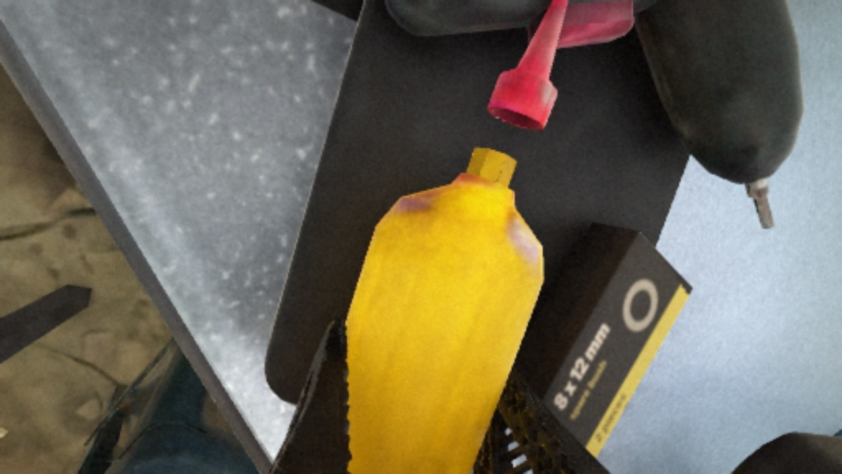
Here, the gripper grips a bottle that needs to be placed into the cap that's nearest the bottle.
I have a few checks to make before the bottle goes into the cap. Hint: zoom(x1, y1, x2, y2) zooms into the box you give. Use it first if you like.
zoom(340, 40, 630, 330)
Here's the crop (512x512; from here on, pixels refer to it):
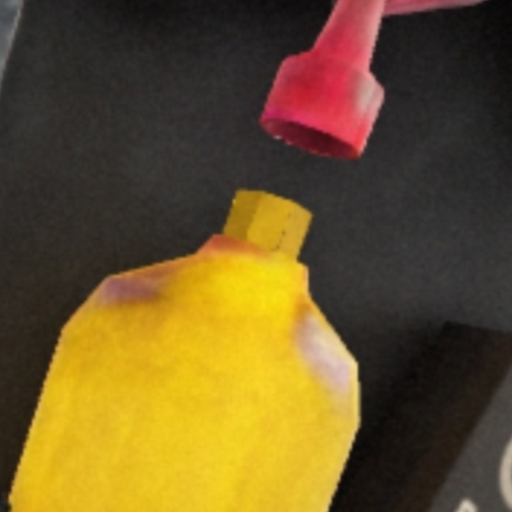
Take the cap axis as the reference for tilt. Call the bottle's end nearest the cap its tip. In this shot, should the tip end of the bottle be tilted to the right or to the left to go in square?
It should be tilted to the right.
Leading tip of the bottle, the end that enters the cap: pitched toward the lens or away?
Away
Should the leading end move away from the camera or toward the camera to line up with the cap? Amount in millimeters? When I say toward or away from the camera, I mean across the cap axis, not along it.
Can't tell exactly from this view: somewhere between 4.0 mm toward and 6.0 mm away. A closer look or another angle would help.
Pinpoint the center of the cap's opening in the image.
[309, 138]
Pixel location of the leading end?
[272, 205]
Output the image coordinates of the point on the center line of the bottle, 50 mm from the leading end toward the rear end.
[184, 454]
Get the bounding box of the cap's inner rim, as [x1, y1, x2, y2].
[267, 119, 353, 156]
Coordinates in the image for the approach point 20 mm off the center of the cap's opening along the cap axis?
[267, 239]
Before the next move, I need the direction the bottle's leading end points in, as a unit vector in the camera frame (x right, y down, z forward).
[0.33, -0.94, -0.03]
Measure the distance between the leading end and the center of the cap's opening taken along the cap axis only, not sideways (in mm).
14.0 mm
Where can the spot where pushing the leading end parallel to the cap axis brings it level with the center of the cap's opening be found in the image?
[302, 133]
